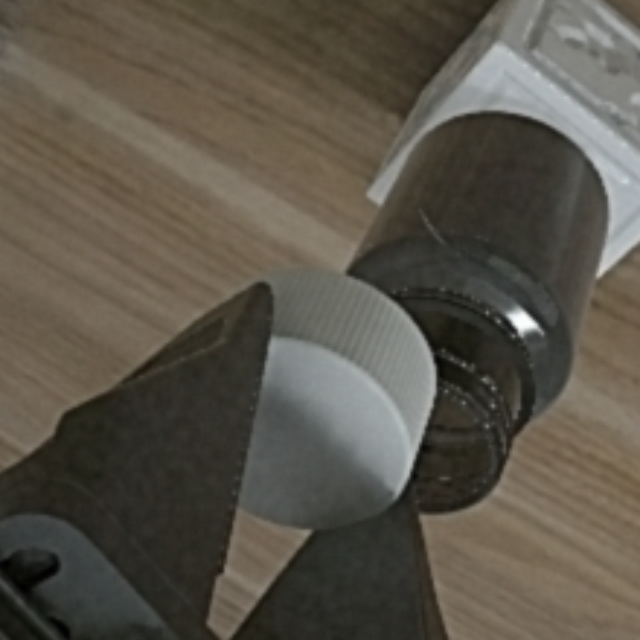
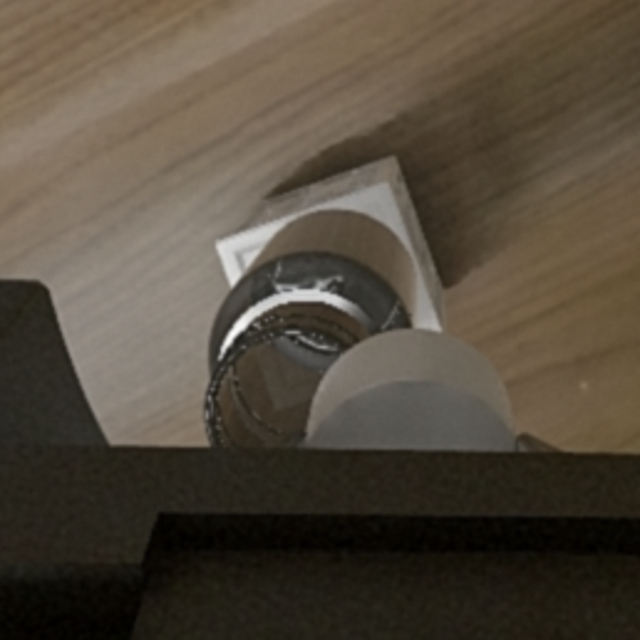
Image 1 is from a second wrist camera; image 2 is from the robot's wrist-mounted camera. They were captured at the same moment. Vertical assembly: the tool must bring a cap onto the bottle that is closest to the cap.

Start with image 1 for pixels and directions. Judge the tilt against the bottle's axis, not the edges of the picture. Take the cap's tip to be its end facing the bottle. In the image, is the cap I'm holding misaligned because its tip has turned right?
No

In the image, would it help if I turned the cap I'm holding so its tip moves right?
Yes

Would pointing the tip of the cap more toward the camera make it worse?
No

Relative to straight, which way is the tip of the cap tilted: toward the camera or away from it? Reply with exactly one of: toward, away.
away

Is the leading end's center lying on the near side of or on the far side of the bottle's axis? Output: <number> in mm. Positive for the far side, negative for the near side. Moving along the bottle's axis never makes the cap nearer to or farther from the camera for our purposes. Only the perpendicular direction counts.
-13

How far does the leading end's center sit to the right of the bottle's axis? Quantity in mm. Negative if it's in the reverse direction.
-18
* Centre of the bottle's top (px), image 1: (406, 448)
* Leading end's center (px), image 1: (320, 366)
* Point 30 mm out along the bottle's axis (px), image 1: (349, 582)
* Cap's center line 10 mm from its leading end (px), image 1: (303, 405)
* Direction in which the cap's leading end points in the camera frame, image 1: [0.30, -0.53, 0.79]
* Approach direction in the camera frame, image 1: [0.36, -0.58, 0.73]
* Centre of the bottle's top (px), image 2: (291, 413)
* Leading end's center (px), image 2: (411, 423)
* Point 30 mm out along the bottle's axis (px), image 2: (259, 502)
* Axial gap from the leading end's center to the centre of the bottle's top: 4 mm
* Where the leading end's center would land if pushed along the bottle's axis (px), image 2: (411, 413)
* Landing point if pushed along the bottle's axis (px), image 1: (329, 350)

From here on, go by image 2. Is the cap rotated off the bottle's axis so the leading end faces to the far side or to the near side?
Near side
